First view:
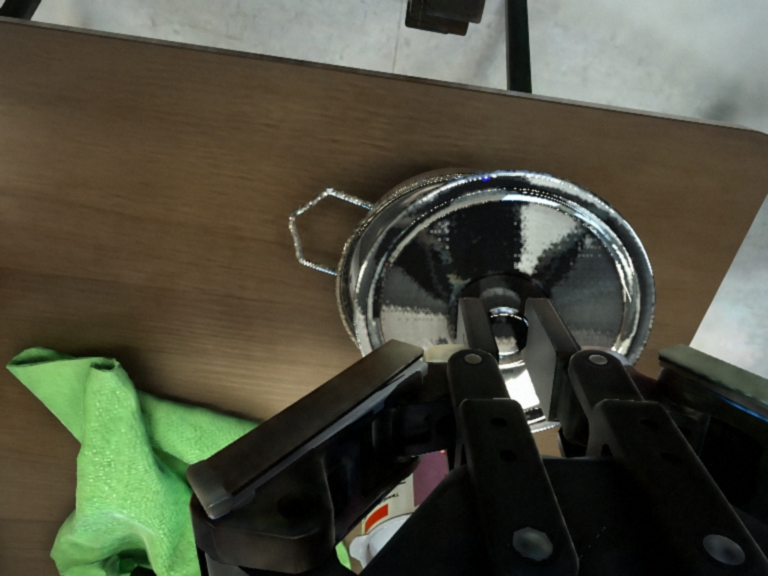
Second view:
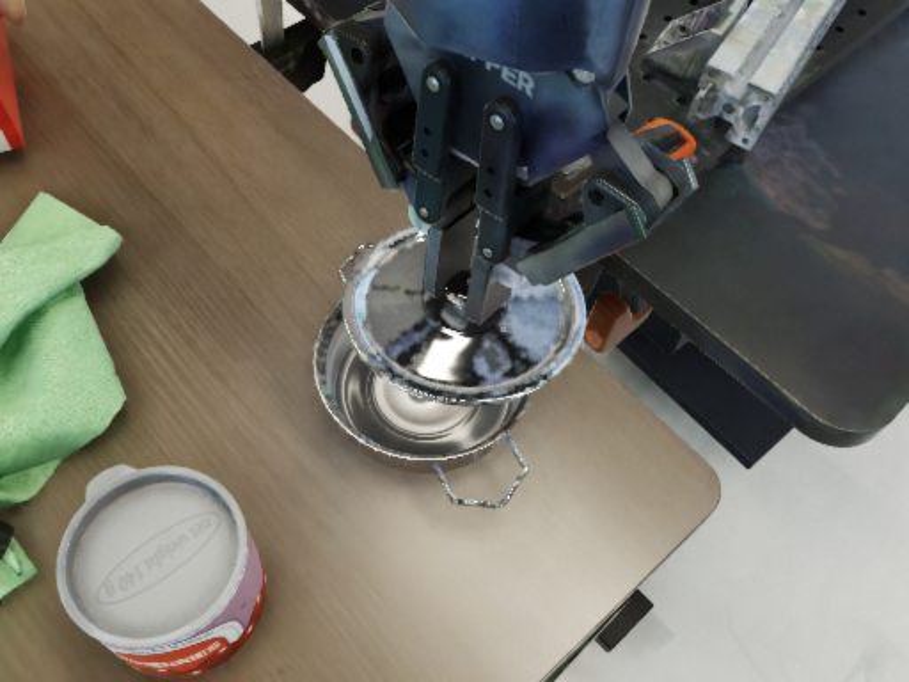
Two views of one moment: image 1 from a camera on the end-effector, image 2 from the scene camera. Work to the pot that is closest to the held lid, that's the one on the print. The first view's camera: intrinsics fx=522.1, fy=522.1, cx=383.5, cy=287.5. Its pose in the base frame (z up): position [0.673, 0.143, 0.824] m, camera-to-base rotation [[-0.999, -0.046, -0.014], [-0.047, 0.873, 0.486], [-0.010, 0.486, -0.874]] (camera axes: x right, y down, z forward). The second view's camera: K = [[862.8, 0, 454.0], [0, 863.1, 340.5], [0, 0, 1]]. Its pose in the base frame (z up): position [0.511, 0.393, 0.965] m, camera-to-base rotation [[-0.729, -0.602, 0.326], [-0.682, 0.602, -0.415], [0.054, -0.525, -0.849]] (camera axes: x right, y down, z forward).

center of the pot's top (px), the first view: [457, 292]
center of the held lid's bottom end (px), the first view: [498, 316]
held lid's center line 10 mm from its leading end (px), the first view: [502, 330]
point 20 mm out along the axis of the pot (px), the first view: [463, 318]
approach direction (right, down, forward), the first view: [0.01, -0.49, 0.87]
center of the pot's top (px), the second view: [426, 356]
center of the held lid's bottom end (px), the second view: [464, 306]
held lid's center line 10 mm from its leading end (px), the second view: [465, 290]
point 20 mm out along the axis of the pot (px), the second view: [428, 332]
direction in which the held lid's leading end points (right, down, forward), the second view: [-0.05, 0.62, 0.79]
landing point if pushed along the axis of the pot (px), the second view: [459, 352]
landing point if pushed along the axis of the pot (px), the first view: [482, 267]

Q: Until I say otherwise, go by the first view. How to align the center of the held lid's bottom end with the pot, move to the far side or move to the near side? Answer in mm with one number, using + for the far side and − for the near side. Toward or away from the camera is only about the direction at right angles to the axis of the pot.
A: 7.9

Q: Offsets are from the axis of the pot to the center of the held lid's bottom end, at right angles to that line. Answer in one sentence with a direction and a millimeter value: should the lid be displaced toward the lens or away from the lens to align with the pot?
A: It should be displaced 7.9 mm away from the lens.

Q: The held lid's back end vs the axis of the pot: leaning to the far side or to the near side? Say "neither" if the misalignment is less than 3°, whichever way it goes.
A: near side

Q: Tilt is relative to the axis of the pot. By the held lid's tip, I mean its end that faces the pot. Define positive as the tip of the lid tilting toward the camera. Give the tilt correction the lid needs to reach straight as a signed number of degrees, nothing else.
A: 6

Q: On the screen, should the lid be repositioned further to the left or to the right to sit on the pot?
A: It should be repositioned further to the left.

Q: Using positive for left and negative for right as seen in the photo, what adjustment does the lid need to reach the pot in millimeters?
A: +12.3 mm

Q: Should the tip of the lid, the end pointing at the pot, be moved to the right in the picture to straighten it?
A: No
